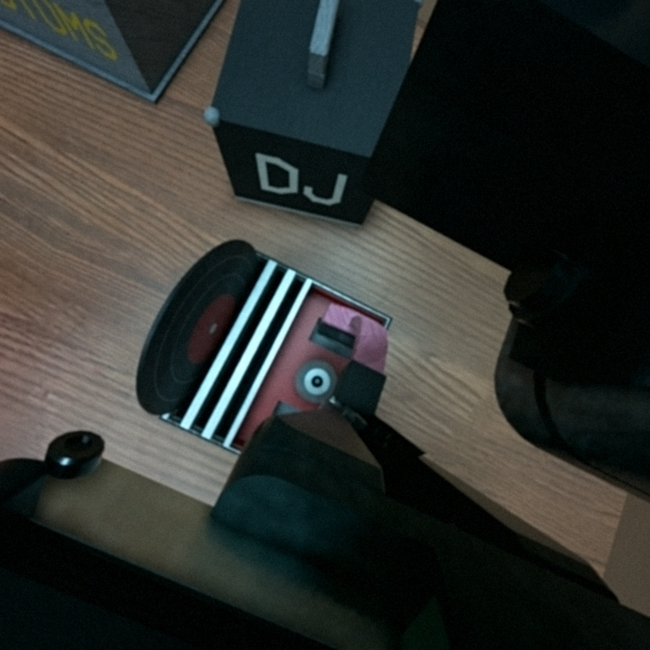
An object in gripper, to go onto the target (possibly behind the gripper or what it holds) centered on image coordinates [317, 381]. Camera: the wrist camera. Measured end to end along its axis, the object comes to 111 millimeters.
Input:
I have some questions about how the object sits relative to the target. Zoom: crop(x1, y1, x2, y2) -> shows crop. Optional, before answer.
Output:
crop(220, 240, 430, 450)
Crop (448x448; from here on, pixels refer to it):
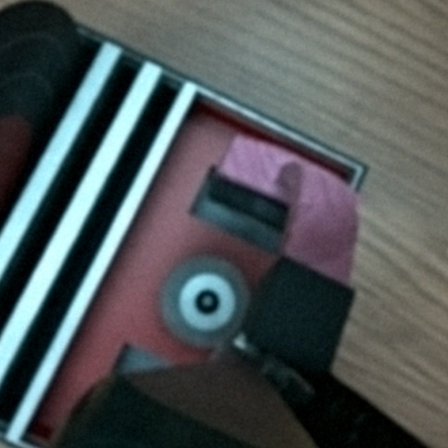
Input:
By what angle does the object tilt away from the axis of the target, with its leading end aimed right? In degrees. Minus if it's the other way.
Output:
1
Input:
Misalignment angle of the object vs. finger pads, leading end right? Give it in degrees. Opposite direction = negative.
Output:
0
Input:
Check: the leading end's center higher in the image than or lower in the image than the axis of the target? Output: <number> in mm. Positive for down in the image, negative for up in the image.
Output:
-0.2
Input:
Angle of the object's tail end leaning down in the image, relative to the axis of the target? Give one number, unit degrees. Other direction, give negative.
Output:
5
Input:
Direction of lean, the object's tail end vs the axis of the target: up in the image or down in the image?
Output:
down
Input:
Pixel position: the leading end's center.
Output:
x=216, y=307
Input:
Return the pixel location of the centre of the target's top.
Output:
x=207, y=302
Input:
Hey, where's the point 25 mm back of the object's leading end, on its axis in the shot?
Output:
x=222, y=320
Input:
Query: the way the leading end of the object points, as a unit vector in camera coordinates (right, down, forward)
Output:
[-0.09, 0.04, 1.00]
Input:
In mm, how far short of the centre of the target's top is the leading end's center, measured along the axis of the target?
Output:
Unclear from nearly end-on: roughly 31 to 58 mm. A side view would help.
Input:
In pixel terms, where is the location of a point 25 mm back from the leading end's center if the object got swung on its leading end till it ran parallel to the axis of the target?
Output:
x=224, y=312
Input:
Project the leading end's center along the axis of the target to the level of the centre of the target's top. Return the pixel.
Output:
x=207, y=301
